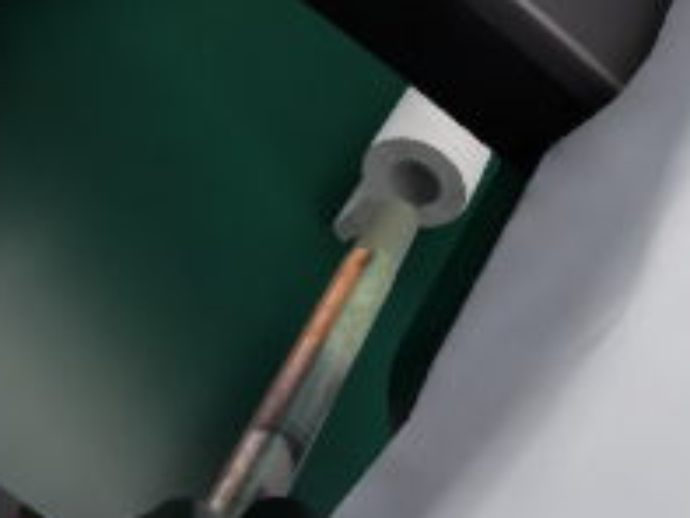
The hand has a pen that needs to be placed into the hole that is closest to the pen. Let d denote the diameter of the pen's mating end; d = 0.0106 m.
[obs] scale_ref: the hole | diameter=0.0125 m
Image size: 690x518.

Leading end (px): (398, 214)
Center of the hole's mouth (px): (413, 183)
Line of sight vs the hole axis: 43°
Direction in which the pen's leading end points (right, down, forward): [0.43, -0.72, 0.54]
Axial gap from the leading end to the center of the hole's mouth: 18.4 mm
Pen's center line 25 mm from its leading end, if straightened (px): (351, 295)
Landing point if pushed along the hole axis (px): (427, 163)
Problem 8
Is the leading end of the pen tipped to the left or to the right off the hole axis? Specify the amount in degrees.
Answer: 1° left
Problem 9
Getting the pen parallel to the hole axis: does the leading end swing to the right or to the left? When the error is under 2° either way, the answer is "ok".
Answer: ok
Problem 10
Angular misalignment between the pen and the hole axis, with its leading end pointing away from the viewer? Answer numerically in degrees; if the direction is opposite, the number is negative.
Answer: 3
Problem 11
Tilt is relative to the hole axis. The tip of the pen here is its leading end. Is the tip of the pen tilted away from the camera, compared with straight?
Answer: Yes
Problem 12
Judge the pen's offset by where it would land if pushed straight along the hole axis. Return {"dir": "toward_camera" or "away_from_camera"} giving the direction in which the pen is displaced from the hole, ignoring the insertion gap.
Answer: {"dir": "toward_camera"}
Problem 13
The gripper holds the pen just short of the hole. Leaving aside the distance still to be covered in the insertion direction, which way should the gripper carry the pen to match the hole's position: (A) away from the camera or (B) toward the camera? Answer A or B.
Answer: A
